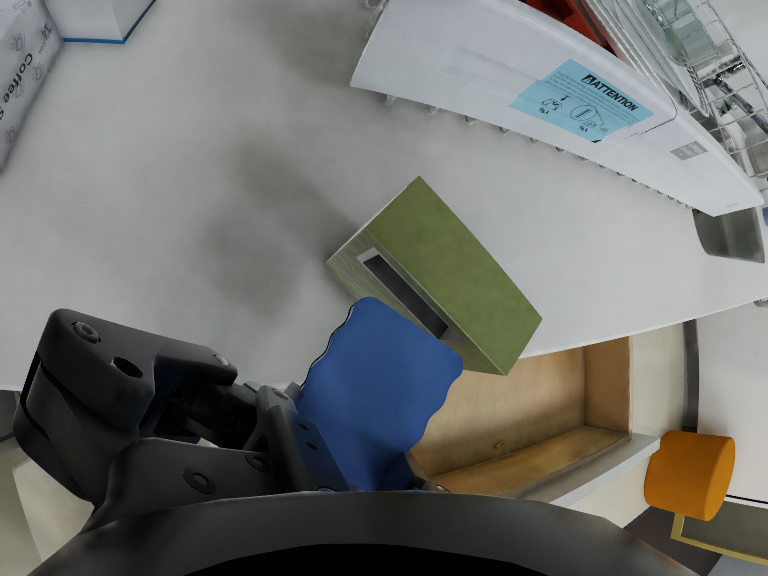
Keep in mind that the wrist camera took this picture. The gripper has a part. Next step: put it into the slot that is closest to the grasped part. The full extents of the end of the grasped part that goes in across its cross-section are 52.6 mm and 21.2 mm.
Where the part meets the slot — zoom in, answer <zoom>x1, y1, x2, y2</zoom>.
<zoom>210, 150, 520, 460</zoom>
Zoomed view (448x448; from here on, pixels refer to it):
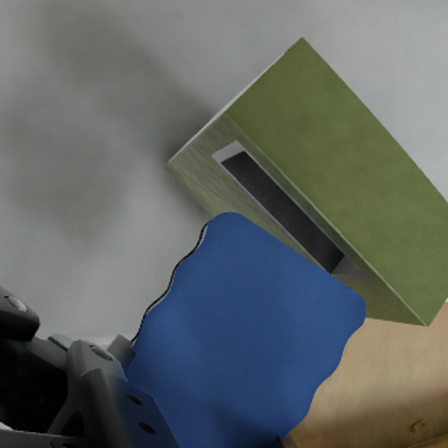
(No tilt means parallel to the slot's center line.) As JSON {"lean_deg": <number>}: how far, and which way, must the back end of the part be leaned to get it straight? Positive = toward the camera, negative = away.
{"lean_deg": 8}
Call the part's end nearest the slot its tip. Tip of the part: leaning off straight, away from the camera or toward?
Toward
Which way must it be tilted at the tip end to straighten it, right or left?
right
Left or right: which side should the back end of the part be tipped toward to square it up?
Left
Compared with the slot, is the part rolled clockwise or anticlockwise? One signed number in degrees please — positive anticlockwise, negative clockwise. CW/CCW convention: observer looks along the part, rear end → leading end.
9
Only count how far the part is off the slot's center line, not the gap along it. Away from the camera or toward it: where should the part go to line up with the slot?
Away from it
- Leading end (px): (293, 254)
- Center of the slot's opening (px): (290, 217)
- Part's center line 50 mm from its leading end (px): (199, 398)
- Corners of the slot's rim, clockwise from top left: (219, 162), (242, 148), (363, 274), (329, 274)
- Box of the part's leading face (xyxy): [223, 205, 369, 298]
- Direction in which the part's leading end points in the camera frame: [0.54, -0.81, 0.20]
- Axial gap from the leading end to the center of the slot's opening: 10.5 mm
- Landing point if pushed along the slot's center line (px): (314, 228)
